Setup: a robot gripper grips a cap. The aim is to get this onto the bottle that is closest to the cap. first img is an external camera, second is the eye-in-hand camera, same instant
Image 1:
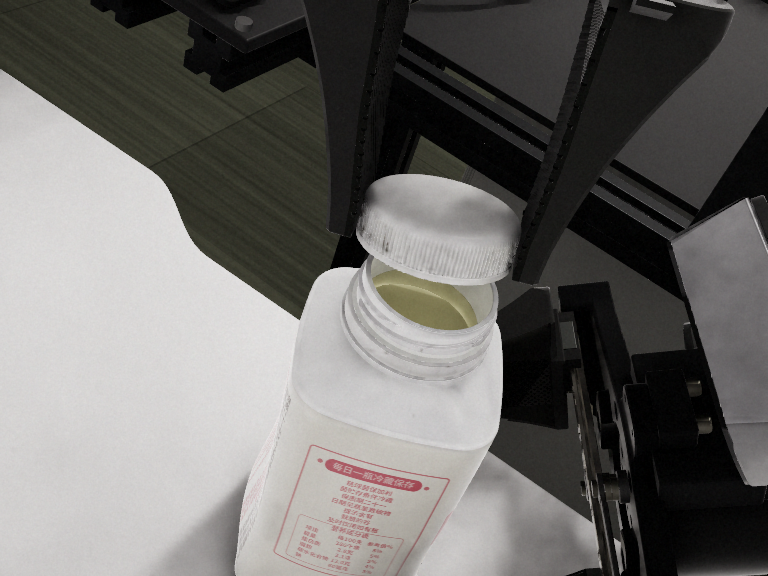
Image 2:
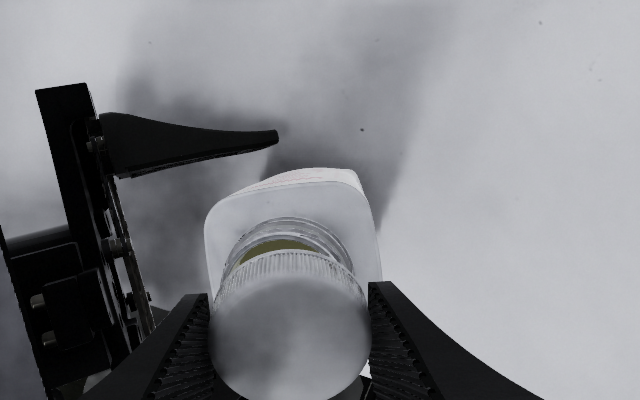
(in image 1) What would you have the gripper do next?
Swing the cap's tail end 7.5° to the right and 14.5° toward the viewer, pivoting on its leading end. Move the cap 3 mm to the right and 2 mm toward the viewer. Then slide it straight on.
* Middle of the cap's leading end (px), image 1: (434, 246)
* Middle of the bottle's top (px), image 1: (433, 281)
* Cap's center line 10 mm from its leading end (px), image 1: (443, 209)
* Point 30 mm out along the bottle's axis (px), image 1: (471, 191)
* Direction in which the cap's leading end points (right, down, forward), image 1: [-0.20, 0.87, 0.46]
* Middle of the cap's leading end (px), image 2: (290, 317)
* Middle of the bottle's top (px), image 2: (283, 297)
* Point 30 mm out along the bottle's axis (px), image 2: (264, 343)
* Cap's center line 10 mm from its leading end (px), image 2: (291, 343)
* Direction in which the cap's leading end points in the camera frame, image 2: [-0.07, -0.36, 0.93]
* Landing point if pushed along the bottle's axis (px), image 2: (294, 306)
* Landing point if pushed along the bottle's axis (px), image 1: (423, 271)
